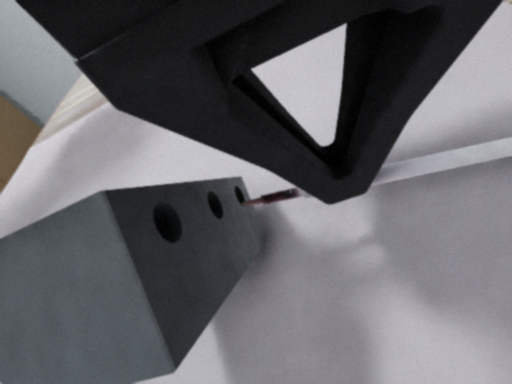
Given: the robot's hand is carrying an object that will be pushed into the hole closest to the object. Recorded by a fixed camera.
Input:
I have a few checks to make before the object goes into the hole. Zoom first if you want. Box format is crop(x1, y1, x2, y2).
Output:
crop(190, 130, 350, 290)
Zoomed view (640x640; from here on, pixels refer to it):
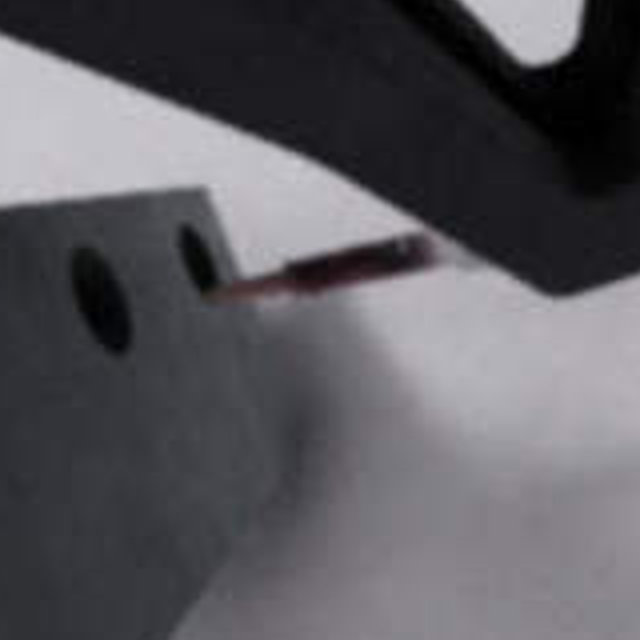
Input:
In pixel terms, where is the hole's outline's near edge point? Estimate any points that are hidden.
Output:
(79, 308)
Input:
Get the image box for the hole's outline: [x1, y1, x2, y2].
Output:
[70, 243, 132, 357]
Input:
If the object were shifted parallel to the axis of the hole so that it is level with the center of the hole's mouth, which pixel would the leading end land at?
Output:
(136, 325)
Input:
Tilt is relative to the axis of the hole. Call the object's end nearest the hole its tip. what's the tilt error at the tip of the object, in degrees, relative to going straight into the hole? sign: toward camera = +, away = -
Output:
+8°
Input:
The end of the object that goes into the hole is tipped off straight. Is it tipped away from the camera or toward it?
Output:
toward
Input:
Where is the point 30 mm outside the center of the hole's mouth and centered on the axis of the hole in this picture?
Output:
(419, 170)
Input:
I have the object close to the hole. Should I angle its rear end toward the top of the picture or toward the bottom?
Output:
Top
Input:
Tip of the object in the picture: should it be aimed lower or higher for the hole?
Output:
lower
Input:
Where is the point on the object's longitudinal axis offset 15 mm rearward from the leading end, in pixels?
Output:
(365, 264)
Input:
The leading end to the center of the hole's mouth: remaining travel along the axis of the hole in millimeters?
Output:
7.1 mm
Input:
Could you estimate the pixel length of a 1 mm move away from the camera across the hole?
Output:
4.4
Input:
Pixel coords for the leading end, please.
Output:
(204, 298)
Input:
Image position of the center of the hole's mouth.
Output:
(102, 300)
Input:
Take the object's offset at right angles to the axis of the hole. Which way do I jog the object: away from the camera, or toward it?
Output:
toward
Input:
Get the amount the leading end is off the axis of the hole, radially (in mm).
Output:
6.3
